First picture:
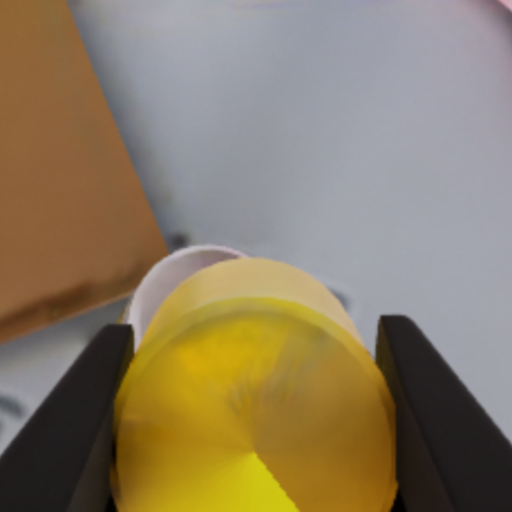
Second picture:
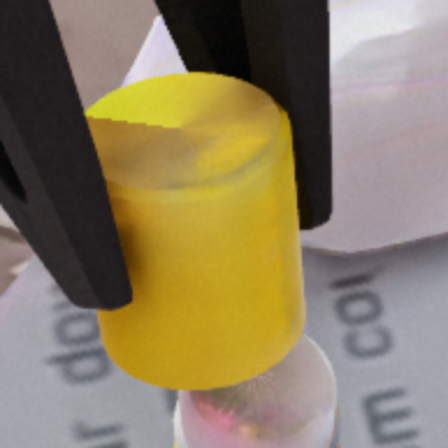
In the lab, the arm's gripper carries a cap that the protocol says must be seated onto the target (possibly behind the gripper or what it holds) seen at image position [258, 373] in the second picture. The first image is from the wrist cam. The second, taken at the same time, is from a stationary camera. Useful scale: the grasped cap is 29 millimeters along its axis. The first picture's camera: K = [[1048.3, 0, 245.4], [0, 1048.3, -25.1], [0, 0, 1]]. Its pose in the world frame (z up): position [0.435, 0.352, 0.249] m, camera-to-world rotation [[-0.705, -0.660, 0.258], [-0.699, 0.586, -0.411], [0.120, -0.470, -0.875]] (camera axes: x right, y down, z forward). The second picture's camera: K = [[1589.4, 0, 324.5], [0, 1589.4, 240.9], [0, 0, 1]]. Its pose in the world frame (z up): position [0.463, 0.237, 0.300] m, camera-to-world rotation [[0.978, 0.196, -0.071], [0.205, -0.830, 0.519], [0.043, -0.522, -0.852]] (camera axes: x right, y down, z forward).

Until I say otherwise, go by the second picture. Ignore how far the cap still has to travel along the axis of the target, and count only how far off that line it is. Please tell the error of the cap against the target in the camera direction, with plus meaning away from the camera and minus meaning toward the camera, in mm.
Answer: +4 mm
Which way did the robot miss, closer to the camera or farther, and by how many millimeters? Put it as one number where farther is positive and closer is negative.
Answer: +4 mm
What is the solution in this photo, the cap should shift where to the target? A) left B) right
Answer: B
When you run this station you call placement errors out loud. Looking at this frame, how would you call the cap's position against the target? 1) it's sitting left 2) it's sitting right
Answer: 1
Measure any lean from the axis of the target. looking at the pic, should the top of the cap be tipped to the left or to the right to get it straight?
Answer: right
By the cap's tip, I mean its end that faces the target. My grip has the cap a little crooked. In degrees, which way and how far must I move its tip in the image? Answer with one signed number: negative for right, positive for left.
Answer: 4.5°
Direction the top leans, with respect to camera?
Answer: Away from the camera.
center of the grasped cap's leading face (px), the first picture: (251, 374)
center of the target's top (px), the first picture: (212, 320)
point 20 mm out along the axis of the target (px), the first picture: (230, 286)
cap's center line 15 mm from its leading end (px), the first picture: (252, 409)
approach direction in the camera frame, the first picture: [-0.12, 0.47, 0.87]
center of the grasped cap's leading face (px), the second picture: (203, 319)
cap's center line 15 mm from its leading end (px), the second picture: (190, 225)
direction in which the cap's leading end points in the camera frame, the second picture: [0.05, 0.78, 0.62]
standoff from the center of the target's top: 7 mm
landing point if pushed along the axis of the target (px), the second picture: (204, 346)
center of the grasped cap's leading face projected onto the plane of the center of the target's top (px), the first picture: (243, 382)
